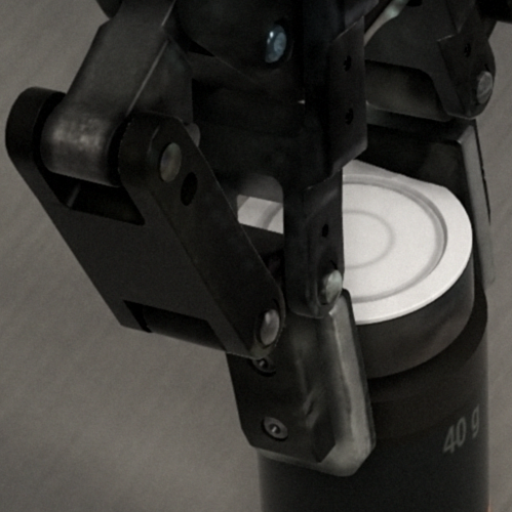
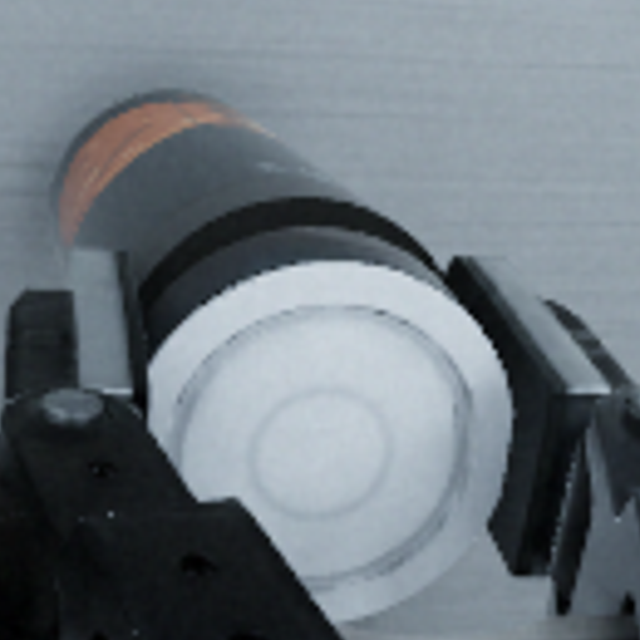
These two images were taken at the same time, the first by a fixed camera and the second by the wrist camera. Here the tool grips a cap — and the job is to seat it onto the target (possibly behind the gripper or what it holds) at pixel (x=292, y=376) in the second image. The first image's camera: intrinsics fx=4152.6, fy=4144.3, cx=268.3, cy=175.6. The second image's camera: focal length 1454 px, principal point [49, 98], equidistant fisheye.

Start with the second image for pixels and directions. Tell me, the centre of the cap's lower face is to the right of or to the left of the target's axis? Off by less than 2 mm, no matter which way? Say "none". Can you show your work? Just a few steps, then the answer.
Leading end at [300, 406], target at [292, 376]
Gap along the axis ≈ 3.2 mm
Pushed straight on, it lands at [294, 396]
Its miss has a component of 2.8 px right
Scale that way ≈ 8.82 px/mm
Offset = 2.8 / 8.82 = 0.3 mm
Final answer: none
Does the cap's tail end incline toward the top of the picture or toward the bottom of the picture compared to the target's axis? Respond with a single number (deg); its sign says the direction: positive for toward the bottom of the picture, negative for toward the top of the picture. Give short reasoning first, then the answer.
Leading end at [300, 406]
10 mm back along its center line: [317, 444]
If it were straight, that would be at [324, 440]
The difference has a component of 3.8 px toward the bottom of the picture
At about 9.07 px/mm, that's 3.8 / 9.07 = 0.4 mm
Its tail end leans asin(0.4 / 10) = 2° that way, so its leading end points toward the top of the picture
Final answer: +2
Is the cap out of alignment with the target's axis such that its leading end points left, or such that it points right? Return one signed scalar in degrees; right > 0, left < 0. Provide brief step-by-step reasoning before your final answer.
Leading end at [300, 406]
10 mm back along its center line: [317, 444]
If it were straight, that would be at [324, 440]
The difference has a component of 6.9 px left
At about 9.49 px/mm, that's 6.9 / 9.49 = 0.7 mm
Its tail end leans asin(0.7 / 10) = 4° that way, so its leading end points right
Final answer: +4
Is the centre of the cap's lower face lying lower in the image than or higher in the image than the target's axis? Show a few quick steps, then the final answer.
Leading end at [300, 406], target at [292, 376]
Gap along the axis ≈ 3.2 mm
Pushed straight on, it lands at [294, 396]
Its miss has a component of 20.1 px toward the bottom of the picture
Scale that way ≈ 8.54 px/mm
Offset = 20.1 / 8.54 = 2.4 mm
Final answer: lower
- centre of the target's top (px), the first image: [366, 312]
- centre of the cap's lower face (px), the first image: [352, 296]
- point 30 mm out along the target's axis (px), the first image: [360, 186]
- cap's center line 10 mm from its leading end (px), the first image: [349, 251]
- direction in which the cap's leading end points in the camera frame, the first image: [0.06, 0.76, 0.65]
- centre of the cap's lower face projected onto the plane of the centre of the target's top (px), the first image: [353, 309]
